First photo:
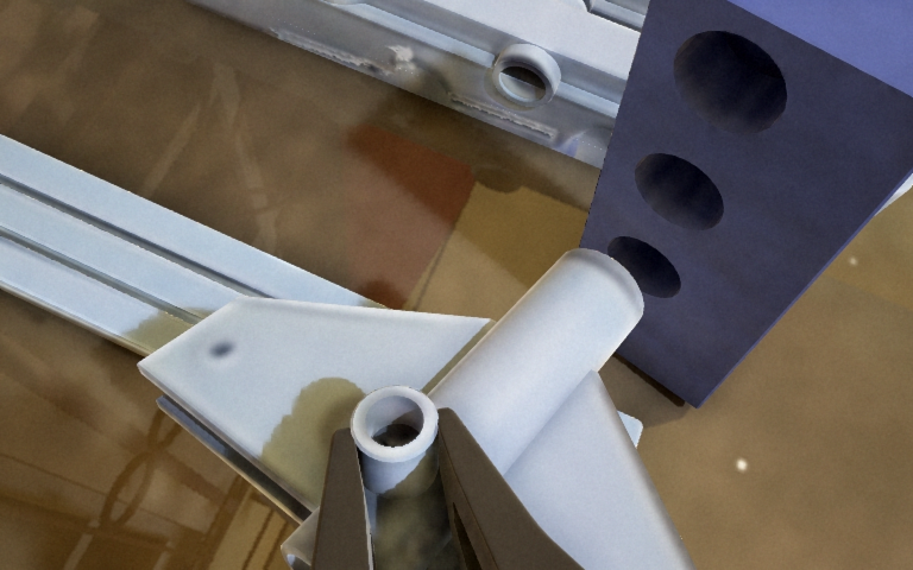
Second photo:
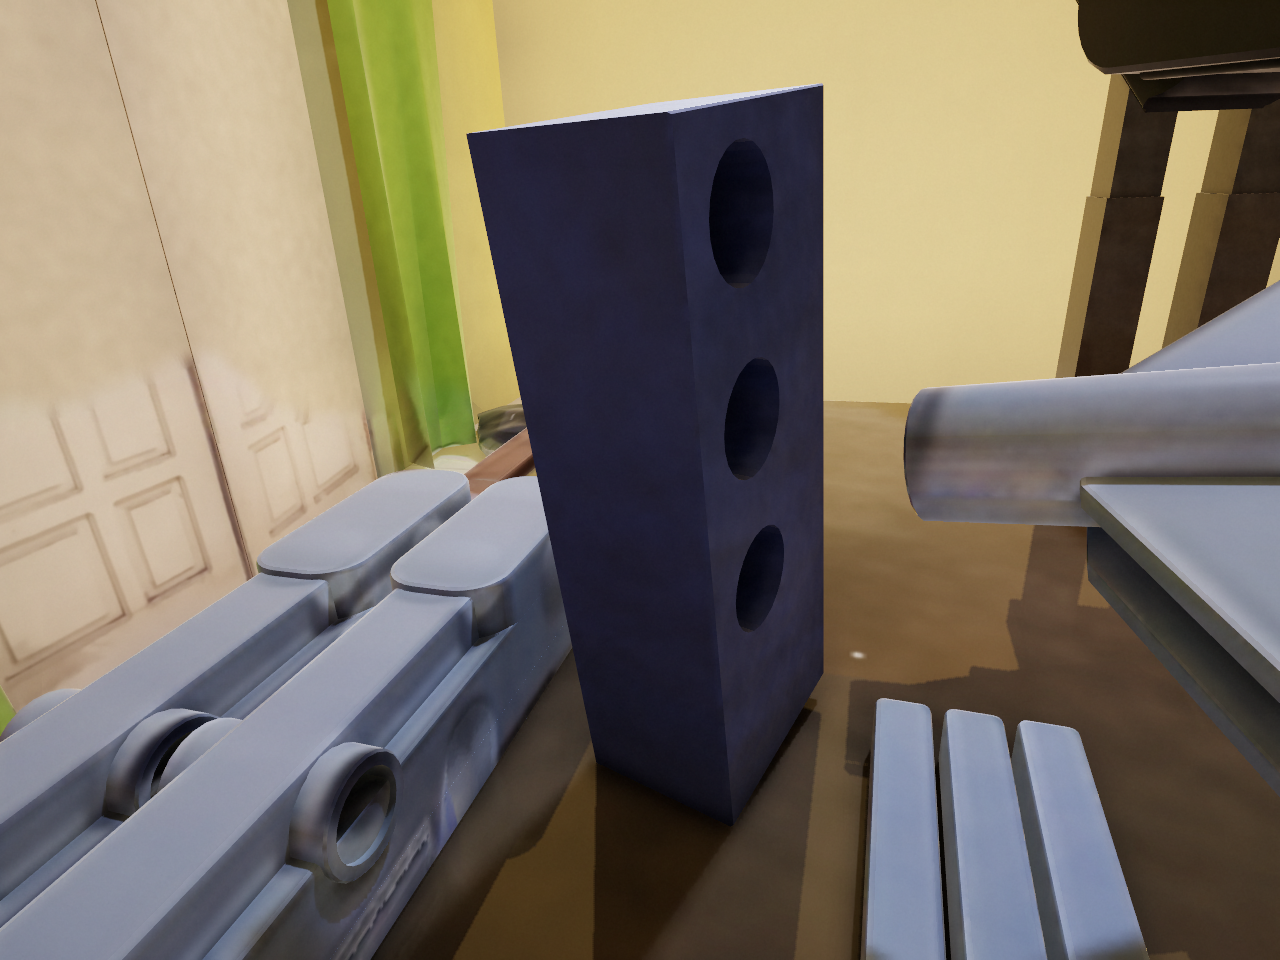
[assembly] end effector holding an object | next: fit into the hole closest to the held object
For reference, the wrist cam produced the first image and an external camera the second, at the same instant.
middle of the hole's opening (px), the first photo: (677, 192)
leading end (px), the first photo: (600, 288)
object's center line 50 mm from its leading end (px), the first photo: (467, 438)
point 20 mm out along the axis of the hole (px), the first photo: (632, 248)
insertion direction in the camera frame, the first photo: [0.63, -0.69, 0.35]
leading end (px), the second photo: (924, 454)
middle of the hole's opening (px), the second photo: (753, 419)
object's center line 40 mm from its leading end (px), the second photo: (1218, 449)
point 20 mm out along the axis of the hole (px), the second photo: (854, 434)
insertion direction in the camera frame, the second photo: [-0.83, -0.18, 0.53]
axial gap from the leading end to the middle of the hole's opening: 0.0324 m
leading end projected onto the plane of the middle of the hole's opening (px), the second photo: (753, 428)
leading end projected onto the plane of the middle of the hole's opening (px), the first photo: (675, 197)
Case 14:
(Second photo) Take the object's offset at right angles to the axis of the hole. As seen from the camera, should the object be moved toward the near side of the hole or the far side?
near
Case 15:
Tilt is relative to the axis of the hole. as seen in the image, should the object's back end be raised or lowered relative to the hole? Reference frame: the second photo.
it should be lowered.
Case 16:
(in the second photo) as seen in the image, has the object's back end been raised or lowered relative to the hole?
it's been raised.
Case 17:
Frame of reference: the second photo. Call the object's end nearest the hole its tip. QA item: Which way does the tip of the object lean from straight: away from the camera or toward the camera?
The tip leans 5° away from the camera.
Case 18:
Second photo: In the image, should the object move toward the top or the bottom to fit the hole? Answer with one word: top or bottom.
top
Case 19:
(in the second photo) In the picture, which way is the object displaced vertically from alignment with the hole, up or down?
Down
